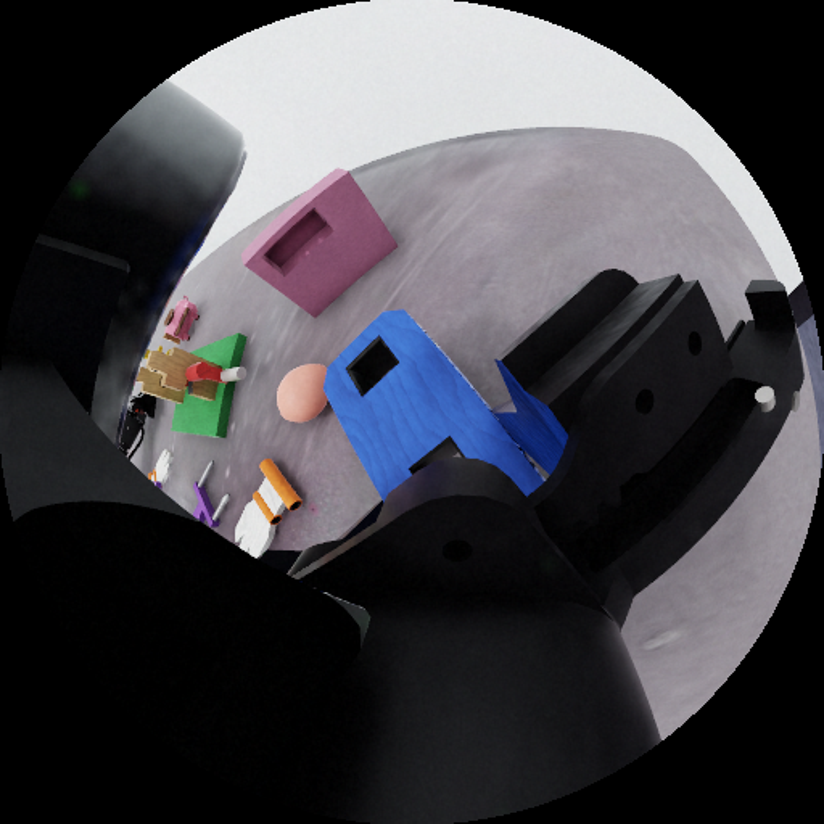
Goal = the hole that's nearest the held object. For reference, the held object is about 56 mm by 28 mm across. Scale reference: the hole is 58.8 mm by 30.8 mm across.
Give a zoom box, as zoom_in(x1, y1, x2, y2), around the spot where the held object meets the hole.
zoom_in(140, 90, 580, 530)
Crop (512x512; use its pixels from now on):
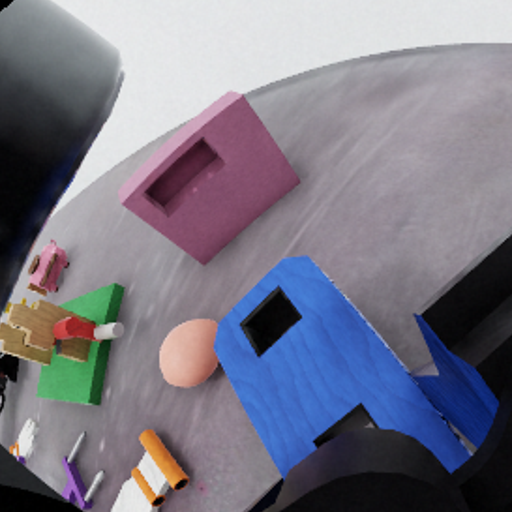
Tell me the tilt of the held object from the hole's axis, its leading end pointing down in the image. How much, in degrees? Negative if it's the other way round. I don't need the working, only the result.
0
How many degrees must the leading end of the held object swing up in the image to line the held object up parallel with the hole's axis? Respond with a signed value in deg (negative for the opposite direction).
0
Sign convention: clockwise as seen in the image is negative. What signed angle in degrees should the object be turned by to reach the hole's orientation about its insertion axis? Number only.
-5
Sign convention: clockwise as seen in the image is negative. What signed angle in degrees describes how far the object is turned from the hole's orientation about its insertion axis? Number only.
5
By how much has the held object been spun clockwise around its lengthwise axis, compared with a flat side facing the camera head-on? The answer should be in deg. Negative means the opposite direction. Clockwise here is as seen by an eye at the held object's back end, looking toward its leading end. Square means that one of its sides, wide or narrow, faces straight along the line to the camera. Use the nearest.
-15
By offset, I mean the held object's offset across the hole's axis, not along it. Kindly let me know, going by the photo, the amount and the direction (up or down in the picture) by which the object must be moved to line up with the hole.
Up, 9.3 mm
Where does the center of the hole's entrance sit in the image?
(184, 178)
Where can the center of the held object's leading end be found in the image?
(267, 302)
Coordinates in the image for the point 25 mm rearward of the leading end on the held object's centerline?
(294, 340)
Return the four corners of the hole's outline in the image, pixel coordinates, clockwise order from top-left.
(140, 195), (203, 136), (227, 163), (168, 217)
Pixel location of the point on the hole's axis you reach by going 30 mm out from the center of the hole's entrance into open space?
(195, 192)
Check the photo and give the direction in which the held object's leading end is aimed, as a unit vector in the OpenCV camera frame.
[-0.52, -0.75, 0.40]
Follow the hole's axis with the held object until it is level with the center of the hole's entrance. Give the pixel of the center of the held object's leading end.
(186, 189)
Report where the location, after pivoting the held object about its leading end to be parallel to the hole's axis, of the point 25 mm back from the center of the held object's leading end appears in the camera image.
(294, 340)
